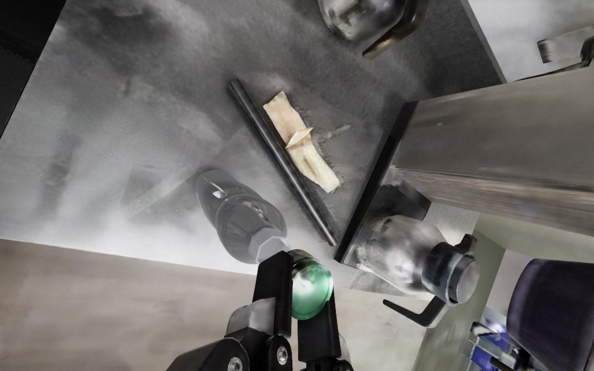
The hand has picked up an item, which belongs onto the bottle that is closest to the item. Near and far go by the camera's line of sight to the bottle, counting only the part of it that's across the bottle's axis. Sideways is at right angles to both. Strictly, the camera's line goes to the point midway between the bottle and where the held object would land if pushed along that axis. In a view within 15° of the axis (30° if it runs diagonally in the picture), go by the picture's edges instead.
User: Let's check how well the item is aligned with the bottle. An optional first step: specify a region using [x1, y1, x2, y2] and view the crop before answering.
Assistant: [220, 200, 330, 310]
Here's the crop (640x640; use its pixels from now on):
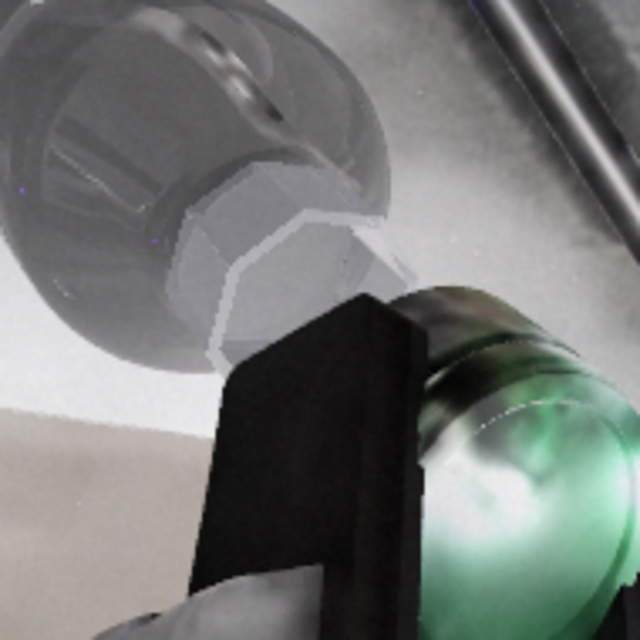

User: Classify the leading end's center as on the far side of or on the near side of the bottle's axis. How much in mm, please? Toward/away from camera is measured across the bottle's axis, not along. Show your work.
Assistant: Leading end at [423, 430], bottle at [317, 315]
Gap along the axis ≈ 14.2 mm
Pushed straight on, it lands at [366, 364]
Its miss has a component of 68.5 px to the far side
Scale that way ≈ 7.3 px/mm
Offset = 68.5 / 7.3 = 9.4 mm
Answer: Far side, 9.4 mm

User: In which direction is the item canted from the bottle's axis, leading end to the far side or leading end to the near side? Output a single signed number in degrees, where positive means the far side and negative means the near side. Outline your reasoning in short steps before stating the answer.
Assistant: If it were straight, the item would be seen about 42° from end-on
It's seen about 39° from end-on
Its back end leans 42 - 39 = 3° to the near side, so its leading end points to the far side
Answer: 3

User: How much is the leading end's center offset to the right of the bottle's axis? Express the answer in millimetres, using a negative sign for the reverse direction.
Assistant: 0.6

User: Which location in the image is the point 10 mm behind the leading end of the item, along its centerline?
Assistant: [471, 478]

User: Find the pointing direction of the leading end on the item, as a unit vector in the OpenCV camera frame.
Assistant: [-0.47, -0.09, 0.88]

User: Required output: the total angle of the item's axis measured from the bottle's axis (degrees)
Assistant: 4°
